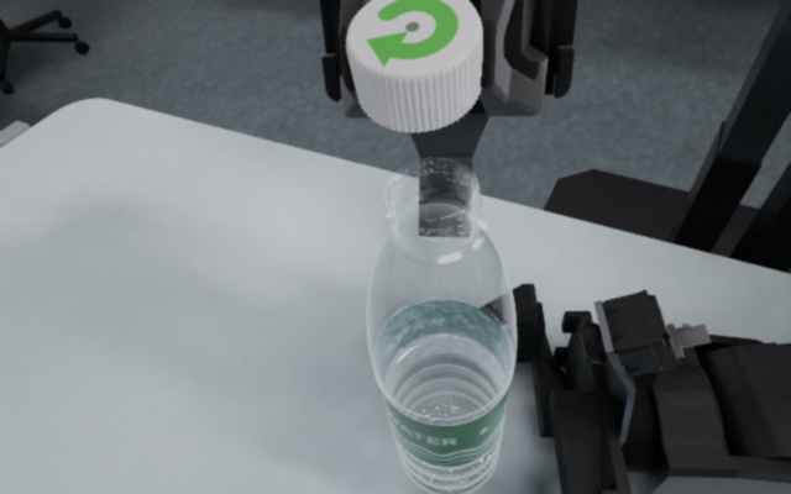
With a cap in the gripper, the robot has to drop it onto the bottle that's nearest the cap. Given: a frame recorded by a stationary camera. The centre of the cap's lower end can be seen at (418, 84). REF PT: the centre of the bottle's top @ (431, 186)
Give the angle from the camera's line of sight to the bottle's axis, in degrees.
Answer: 47°
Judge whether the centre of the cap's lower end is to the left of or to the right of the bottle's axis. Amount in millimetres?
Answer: Left, 1.6 mm
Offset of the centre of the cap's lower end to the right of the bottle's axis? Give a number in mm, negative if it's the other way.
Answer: -1.6
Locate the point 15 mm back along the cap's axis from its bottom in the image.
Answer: (413, 34)
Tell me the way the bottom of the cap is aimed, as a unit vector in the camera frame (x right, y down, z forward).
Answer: [0.13, 0.46, 0.88]
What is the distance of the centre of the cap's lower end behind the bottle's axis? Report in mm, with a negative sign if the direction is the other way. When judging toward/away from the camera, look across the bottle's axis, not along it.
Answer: +4.9
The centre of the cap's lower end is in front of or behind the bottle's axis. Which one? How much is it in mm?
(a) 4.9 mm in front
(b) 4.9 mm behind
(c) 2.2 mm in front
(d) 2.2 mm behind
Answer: b
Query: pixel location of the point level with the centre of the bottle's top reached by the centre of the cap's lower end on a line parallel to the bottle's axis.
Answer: (425, 176)
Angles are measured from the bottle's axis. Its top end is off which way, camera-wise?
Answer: Toward the camera.
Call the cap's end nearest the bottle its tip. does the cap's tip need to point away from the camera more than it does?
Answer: no
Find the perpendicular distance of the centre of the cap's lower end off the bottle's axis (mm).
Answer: 5.1 mm
